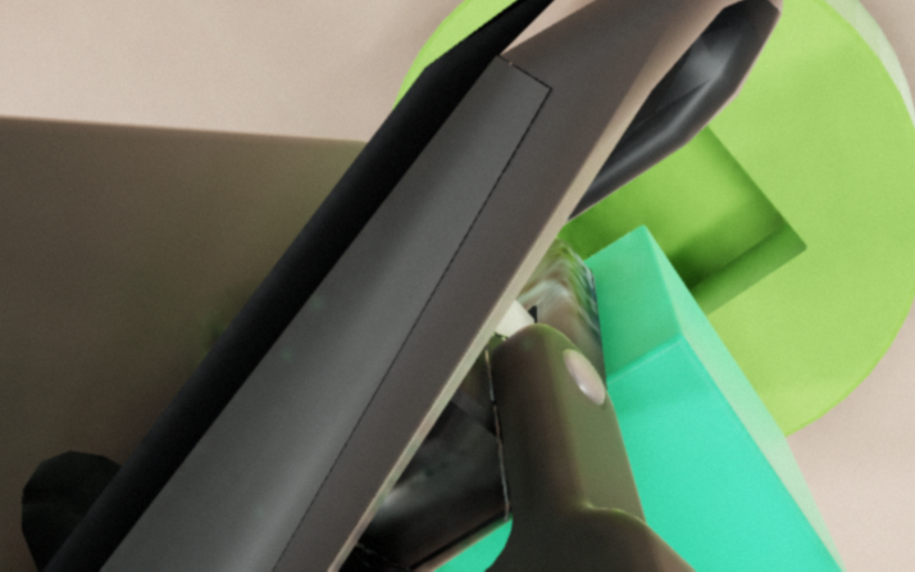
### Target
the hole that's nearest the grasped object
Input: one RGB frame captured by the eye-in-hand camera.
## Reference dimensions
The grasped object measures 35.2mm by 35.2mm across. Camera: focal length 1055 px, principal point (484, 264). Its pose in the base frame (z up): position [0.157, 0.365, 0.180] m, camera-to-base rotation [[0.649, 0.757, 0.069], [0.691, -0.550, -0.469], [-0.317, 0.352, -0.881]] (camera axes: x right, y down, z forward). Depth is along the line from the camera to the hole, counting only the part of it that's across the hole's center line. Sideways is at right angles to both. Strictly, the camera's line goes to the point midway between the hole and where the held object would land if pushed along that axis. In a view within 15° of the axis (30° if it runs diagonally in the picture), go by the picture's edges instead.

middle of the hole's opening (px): (631, 223)
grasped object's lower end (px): (599, 399)
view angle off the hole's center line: 22 deg
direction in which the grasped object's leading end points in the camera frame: [0.04, -0.33, 0.94]
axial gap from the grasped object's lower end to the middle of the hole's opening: 27 mm
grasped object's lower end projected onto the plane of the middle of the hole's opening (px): (638, 317)

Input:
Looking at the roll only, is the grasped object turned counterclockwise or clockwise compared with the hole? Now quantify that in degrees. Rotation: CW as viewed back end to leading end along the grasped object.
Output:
clockwise, 8 deg

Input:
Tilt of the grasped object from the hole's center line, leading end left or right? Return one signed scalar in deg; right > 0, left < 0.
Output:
-14

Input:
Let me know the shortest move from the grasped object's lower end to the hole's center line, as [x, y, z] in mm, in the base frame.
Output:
[-12.3, 8.9, 0.0]

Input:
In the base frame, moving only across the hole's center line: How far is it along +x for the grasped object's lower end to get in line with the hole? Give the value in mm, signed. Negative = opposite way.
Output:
-12

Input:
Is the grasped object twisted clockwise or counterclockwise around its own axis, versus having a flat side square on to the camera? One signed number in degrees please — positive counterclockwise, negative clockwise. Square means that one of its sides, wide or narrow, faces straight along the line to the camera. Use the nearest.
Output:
26

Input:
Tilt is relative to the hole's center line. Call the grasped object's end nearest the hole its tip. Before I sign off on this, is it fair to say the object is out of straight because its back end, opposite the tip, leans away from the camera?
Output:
No

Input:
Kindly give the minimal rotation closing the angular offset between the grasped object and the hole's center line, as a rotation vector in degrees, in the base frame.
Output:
[13, -9, 0]

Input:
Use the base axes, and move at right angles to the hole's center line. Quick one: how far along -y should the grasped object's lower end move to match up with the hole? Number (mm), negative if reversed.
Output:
-9

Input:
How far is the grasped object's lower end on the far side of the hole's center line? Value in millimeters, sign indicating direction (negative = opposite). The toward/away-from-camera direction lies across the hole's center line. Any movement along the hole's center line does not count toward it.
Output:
13

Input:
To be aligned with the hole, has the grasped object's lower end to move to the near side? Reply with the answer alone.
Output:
yes
